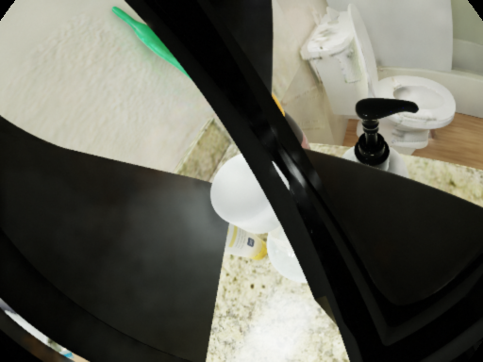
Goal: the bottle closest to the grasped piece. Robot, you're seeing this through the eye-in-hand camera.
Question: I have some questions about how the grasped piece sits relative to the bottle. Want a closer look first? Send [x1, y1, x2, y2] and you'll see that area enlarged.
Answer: [210, 160, 340, 290]
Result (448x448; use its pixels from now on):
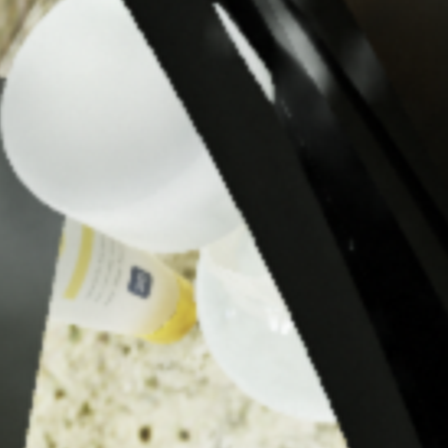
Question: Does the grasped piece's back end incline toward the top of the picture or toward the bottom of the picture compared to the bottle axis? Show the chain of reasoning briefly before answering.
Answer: Leading end at [176, 141]
10 mm back along its center line: [142, 112]
If it were straight, that would be at [139, 105]
The difference has a component of 8.5 px toward the bottom of the picture
At about 7.35 px/mm, that's 8.5 / 7.35 = 1.2 mm
Its back end leans asin(1.2 / 10) = 7° that way, so its leading end points toward the top of the picture
So: Down
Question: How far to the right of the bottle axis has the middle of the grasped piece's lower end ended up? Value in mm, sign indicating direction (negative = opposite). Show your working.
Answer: Leading end at [176, 141], bottle at [257, 218]
Gap along the axis ≈ 31.0 mm
Pushed straight on, it lands at [259, 220]
Its miss has a component of 2.2 px to the right
Scale that way ≈ 5.92 px/mm
Offset = 2.2 / 5.92 = 0.4 mm
So: 0.4
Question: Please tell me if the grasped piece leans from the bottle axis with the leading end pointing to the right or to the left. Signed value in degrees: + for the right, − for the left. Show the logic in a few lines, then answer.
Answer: Leading end at [176, 141]
10 mm back along its center line: [142, 112]
If it were straight, that would be at [139, 105]
The difference has a component of 3.2 px to the right
At about 8.04 px/mm, that's 3.2 / 8.04 = 0.4 mm
Its back end leans asin(0.4 / 10) = 2° that way, so its leading end points to the left
So: -2
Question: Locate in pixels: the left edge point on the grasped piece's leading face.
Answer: [77, 167]
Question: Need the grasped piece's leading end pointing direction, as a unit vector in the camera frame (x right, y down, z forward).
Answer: [0.47, 0.41, 0.78]
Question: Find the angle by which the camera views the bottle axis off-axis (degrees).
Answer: 28
